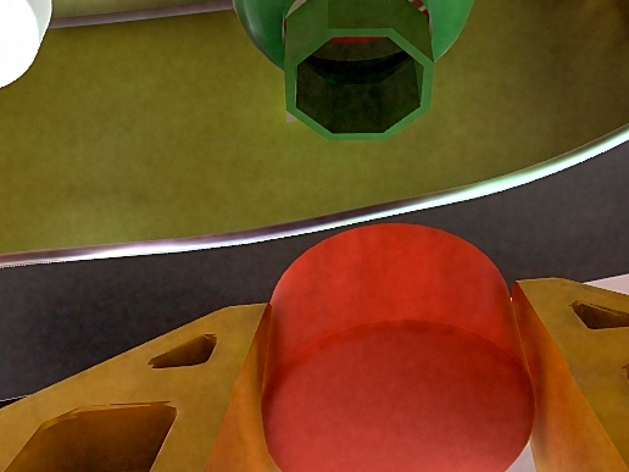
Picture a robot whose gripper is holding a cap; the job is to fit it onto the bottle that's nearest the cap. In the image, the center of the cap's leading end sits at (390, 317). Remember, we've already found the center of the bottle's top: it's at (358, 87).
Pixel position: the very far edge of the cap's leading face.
(395, 402)

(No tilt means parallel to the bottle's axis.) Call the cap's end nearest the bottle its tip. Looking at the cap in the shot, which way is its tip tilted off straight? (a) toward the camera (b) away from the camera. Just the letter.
b

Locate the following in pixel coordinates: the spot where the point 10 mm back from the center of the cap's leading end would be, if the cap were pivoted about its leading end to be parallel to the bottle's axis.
(396, 401)

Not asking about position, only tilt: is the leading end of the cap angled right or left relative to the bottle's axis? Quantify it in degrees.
0 degrees

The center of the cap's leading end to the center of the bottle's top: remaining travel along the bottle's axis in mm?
34 mm

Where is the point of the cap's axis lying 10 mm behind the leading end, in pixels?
(395, 389)

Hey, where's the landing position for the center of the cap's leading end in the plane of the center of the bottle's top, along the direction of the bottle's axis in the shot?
(373, 113)

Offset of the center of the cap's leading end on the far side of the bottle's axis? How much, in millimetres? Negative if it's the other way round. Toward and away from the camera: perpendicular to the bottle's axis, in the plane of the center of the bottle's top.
5

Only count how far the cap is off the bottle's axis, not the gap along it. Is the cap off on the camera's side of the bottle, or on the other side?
the other side
